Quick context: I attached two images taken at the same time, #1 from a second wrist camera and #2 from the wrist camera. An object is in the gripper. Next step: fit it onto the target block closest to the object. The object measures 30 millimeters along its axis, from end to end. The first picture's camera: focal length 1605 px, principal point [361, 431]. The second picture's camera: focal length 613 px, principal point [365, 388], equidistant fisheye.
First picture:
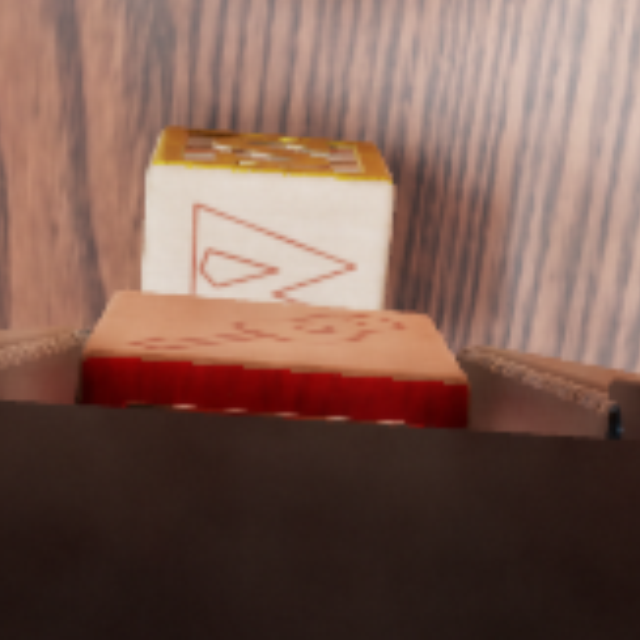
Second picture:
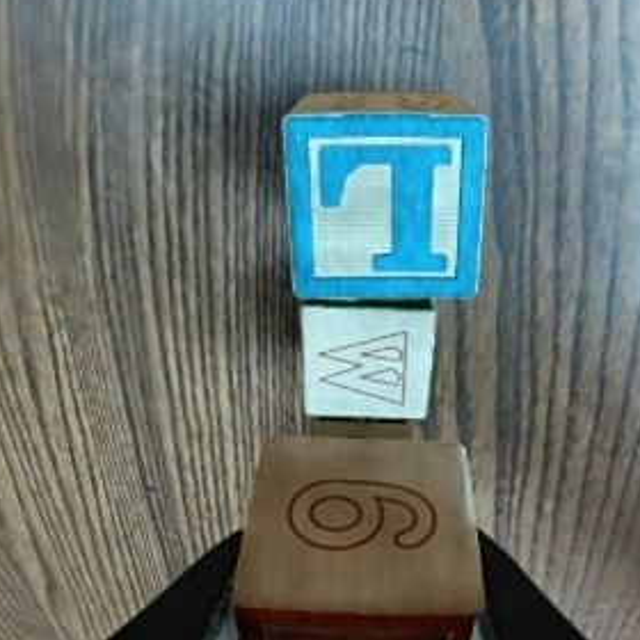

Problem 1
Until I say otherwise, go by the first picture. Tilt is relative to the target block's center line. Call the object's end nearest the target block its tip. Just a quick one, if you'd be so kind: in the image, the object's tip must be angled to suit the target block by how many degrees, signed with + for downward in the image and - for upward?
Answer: -5°

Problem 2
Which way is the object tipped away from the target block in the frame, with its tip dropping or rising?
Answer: dropping

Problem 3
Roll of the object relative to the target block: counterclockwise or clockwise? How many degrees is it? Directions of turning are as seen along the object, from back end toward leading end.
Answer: 1 degree clockwise

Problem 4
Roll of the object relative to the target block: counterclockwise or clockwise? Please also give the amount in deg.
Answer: 1 degree clockwise

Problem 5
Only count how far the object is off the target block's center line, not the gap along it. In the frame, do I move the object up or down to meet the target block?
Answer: up

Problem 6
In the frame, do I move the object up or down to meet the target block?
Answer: up
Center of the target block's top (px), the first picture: [264, 292]
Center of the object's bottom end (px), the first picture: [261, 455]
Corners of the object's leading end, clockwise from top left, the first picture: [111, 286], [434, 312], [402, 613], [94, 593]
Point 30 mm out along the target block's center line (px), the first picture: [265, 363]
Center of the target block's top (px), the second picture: [366, 366]
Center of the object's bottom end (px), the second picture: [361, 502]
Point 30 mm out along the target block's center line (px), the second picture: [363, 449]
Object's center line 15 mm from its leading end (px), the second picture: [359, 579]
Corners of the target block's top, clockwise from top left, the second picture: [299, 305], [437, 310], [426, 421], [303, 417]
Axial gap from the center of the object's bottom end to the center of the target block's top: 48 mm
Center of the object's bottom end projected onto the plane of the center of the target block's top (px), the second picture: [367, 352]
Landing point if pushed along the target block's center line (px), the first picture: [261, 321]
